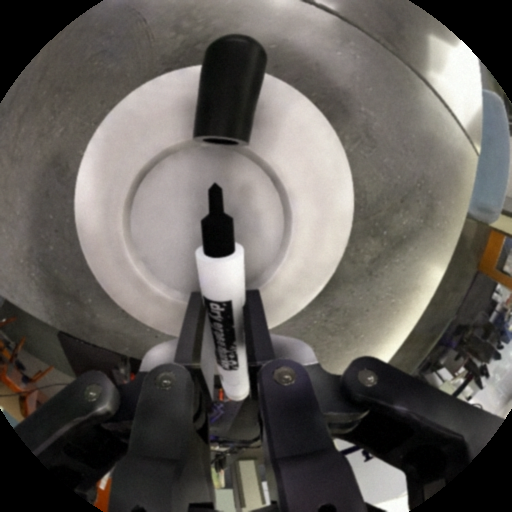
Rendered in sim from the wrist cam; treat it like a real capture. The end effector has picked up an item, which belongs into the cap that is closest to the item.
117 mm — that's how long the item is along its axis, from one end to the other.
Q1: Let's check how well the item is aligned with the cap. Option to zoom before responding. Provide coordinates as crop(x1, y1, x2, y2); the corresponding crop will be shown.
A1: crop(110, 110, 310, 310)
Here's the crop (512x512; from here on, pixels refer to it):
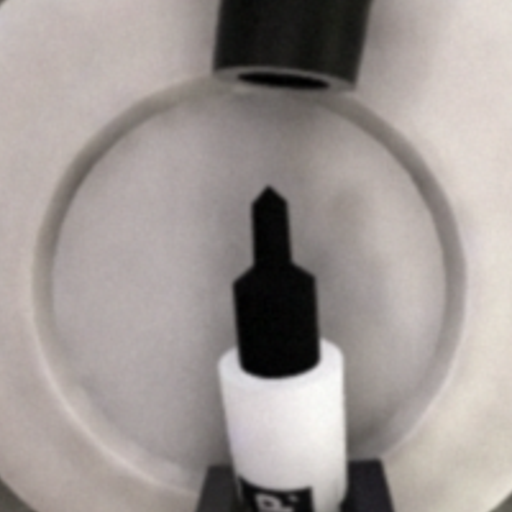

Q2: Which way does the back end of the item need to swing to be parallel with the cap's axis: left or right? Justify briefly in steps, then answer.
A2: Leading end at (268, 184)
30 mm back along its center line: (285, 422)
If it were straight, that would be at (251, 431)
The difference has a component of 34.8 px right
At about 7.8 px/mm, that's 34.8 / 7.8 = 4.5 mm
Its back end leans asin(4.5 / 30) = 9° that way, so its leading end points left
So: left

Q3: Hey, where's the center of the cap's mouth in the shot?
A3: (283, 81)

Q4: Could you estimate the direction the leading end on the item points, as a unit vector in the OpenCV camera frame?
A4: [0.00, -0.89, -0.46]

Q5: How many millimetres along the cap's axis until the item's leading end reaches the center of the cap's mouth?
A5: 12.0 mm
